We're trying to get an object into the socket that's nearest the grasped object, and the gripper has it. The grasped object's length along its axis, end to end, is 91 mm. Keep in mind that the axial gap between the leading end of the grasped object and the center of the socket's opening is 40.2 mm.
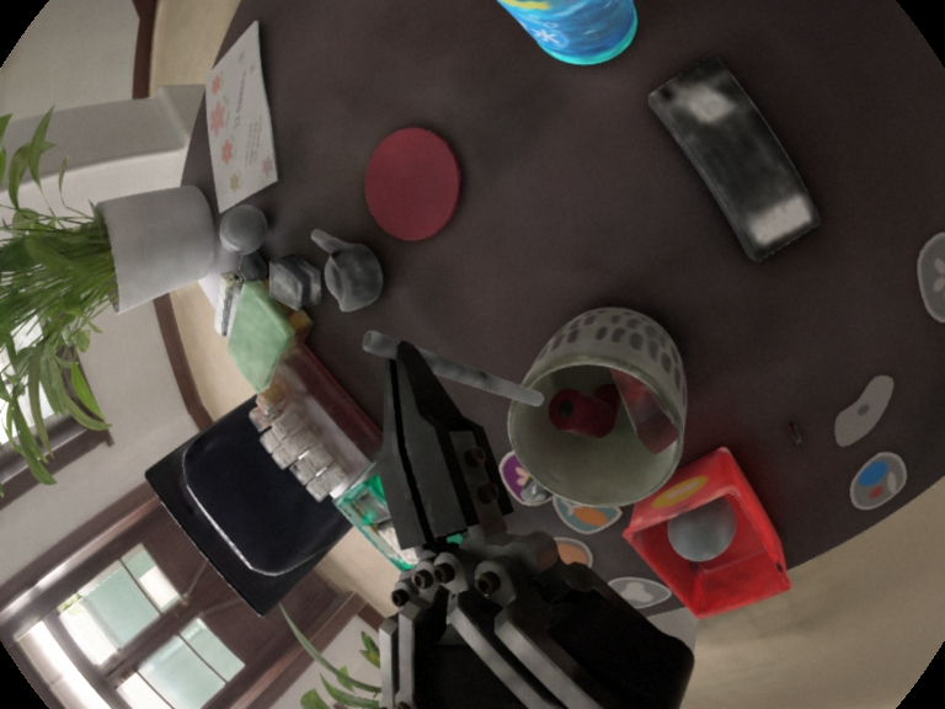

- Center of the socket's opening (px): (565, 408)
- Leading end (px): (538, 399)
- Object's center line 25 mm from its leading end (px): (505, 388)
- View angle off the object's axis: 35.9 degrees
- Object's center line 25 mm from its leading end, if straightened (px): (504, 388)
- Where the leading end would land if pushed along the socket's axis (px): (579, 413)
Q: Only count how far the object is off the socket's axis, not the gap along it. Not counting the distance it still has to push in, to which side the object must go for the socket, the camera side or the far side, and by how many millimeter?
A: To the far side, 9.6 mm.
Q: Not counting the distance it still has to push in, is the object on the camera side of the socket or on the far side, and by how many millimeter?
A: On the camera side, 9.6 mm.
